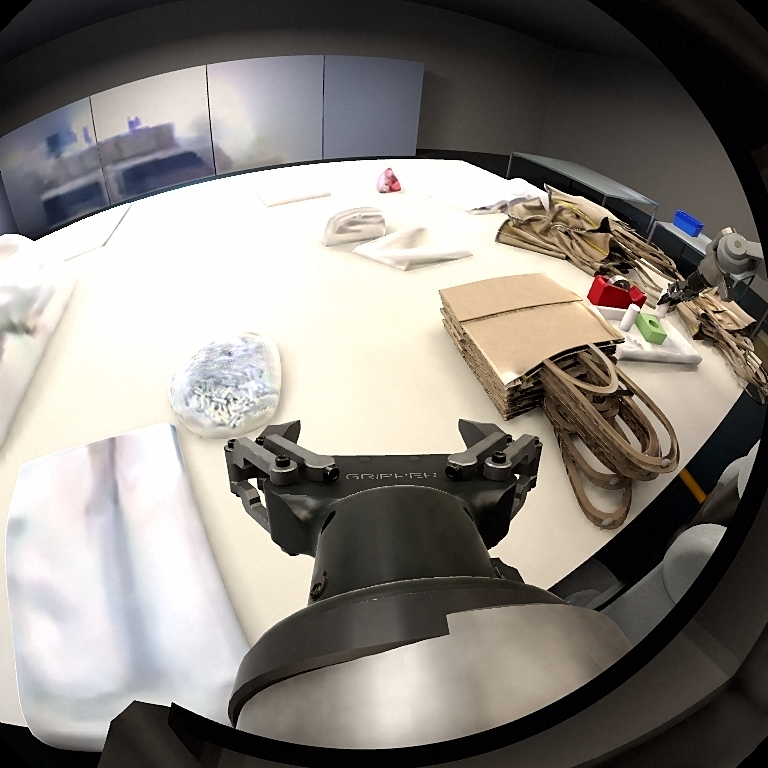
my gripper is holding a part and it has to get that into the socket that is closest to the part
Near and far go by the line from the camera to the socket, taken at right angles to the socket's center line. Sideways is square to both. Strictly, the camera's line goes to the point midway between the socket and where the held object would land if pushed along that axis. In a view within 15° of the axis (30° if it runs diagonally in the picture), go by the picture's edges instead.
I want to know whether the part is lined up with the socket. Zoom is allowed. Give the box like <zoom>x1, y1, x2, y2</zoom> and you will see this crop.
<zoom>600, 270, 700, 370</zoom>
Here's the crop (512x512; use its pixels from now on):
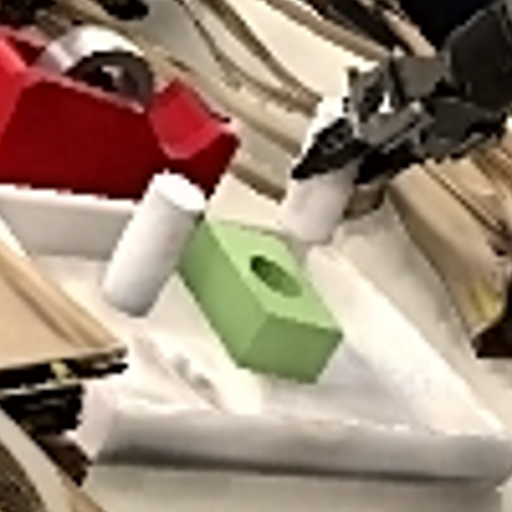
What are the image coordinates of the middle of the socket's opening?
(275, 277)
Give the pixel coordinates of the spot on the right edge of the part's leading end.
(329, 246)
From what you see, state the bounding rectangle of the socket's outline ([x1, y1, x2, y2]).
[248, 256, 302, 298]
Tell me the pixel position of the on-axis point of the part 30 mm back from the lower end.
(321, 186)
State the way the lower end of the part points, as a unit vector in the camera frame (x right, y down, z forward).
[-0.04, 0.79, 0.61]
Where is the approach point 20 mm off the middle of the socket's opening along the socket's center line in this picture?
(290, 250)
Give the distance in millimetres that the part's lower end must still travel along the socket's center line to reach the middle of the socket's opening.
Can't tell exactly at this size: roughly 0 to 98 mm. A closer look would settle it.
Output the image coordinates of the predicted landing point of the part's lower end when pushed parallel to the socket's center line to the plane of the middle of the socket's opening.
(277, 279)
